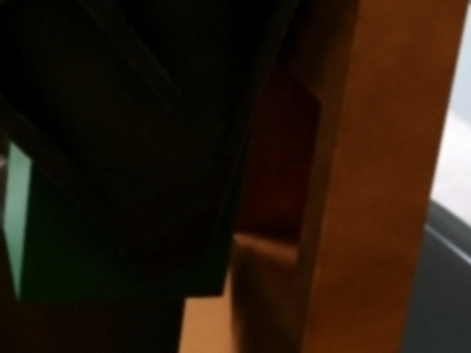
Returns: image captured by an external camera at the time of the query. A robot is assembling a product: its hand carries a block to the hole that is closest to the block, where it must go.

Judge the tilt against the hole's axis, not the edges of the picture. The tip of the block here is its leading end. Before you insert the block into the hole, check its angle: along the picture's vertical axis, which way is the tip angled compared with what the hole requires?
Down
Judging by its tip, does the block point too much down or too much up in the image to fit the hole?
down
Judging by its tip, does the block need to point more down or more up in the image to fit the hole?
up
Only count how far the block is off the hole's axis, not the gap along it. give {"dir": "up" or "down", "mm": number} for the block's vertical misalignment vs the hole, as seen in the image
{"dir": "down", "mm": 1}
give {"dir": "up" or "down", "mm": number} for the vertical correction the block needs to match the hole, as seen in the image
{"dir": "up", "mm": 1}
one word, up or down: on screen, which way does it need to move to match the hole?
up
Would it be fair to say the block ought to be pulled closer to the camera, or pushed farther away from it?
pulled
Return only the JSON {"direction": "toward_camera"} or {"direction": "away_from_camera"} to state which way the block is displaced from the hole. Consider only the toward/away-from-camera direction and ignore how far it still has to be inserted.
{"direction": "away_from_camera"}
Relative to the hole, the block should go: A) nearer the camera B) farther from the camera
A
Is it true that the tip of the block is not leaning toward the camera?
No
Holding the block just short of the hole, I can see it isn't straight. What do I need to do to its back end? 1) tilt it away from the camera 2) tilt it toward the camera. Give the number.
2
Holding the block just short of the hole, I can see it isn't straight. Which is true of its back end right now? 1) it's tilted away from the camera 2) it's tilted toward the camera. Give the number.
1
